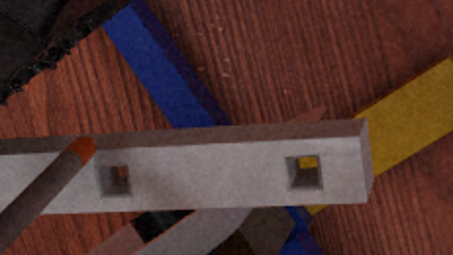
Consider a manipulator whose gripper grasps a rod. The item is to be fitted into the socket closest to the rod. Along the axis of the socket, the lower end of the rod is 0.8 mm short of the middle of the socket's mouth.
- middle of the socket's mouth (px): (113, 181)
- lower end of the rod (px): (89, 142)
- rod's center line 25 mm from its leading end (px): (53, 179)
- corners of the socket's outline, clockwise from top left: (97, 167), (125, 165), (129, 195), (101, 196)
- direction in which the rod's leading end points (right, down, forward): [0.30, -0.19, 0.93]
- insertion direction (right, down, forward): [0.32, -0.16, 0.93]
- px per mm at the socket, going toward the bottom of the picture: 4.6
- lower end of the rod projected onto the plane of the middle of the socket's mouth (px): (90, 141)
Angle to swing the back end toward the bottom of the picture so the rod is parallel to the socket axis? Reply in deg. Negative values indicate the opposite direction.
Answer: -1
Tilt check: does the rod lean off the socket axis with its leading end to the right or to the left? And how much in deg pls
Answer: 1° left
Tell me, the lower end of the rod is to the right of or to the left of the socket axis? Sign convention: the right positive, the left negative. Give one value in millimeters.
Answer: -5.1
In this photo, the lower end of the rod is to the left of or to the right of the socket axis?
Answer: left
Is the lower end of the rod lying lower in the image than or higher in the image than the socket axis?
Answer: higher
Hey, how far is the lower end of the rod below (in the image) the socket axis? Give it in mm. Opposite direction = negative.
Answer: -8.2
